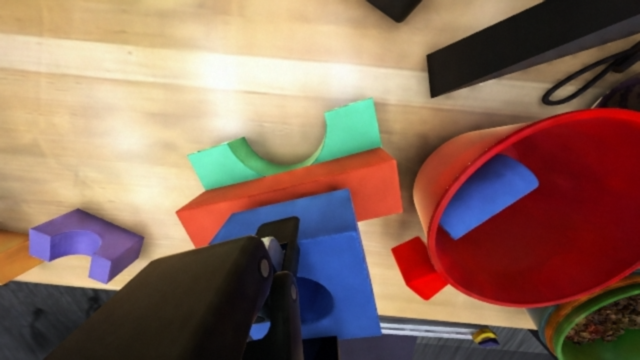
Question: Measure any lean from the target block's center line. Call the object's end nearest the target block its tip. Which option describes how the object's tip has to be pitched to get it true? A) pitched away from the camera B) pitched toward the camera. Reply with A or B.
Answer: A
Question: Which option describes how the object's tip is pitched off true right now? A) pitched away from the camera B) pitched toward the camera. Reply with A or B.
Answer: B
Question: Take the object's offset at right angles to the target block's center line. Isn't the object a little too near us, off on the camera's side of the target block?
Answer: No
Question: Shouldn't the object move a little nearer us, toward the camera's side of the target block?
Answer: Yes
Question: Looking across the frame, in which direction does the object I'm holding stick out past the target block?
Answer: To the right.
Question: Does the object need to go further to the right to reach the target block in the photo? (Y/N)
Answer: N
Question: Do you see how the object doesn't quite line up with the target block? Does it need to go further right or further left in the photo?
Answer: It needs to go further left.
